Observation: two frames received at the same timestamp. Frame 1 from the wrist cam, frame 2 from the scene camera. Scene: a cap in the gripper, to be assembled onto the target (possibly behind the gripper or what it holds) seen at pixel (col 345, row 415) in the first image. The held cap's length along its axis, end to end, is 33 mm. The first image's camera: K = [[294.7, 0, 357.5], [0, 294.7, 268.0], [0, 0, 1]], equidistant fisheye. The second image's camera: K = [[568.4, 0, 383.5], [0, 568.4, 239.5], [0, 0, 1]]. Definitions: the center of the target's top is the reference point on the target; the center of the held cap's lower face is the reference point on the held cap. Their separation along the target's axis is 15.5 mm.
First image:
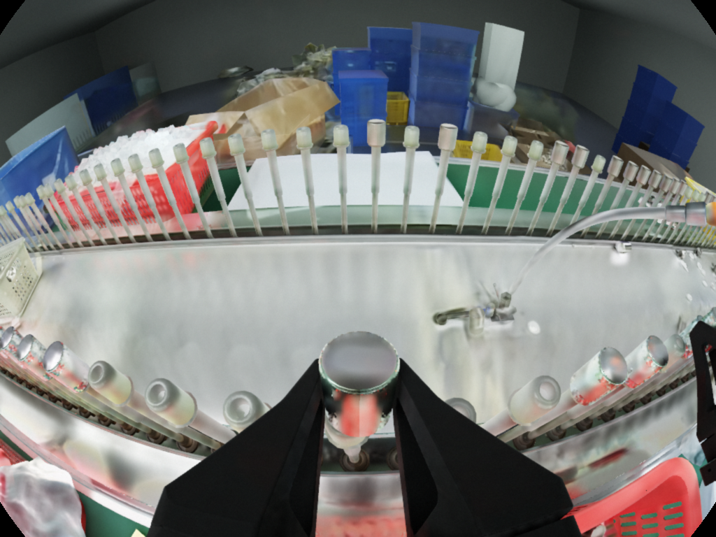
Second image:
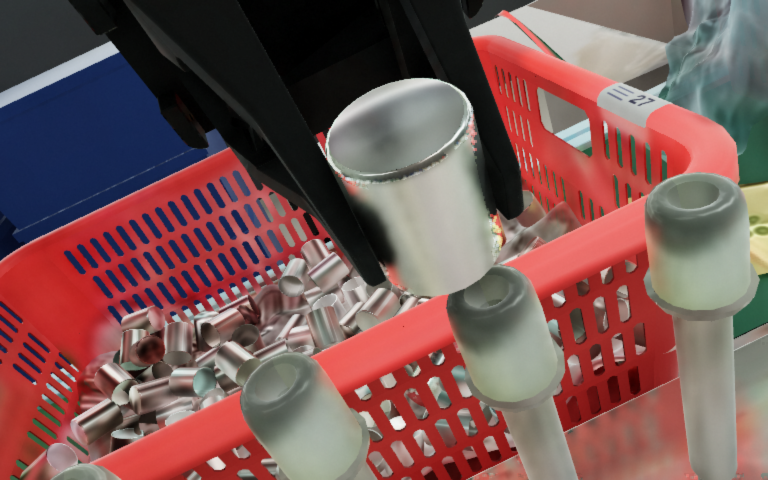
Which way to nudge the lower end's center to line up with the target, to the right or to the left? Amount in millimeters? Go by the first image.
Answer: 6 mm left

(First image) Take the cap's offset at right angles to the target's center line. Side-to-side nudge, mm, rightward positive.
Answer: -6 mm

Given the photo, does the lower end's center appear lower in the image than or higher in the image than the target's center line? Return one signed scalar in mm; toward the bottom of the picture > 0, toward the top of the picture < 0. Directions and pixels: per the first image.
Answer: 1

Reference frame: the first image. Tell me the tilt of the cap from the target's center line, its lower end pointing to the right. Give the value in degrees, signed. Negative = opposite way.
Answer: 0

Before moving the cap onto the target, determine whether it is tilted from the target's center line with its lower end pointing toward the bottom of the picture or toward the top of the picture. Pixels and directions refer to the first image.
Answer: down

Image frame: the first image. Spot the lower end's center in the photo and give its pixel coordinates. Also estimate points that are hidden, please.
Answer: [358, 408]

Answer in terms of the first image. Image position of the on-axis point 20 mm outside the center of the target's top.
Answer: [343, 403]

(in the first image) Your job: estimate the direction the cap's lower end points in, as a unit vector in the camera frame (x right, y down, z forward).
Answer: [0.00, 0.83, 0.56]

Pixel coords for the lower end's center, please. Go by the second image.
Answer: [439, 244]

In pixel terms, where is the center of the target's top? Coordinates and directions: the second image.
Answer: [485, 288]

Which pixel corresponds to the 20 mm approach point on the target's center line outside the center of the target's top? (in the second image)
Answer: [458, 216]

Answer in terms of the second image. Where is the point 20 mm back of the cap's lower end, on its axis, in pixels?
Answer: [413, 175]

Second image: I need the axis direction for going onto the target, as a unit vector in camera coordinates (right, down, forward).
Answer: [0.36, 0.77, 0.53]

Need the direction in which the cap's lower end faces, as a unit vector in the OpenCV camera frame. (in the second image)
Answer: [0.30, 0.63, 0.72]

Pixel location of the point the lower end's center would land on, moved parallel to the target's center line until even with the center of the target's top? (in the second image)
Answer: [461, 298]

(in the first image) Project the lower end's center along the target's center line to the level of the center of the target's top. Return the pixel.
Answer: [358, 416]
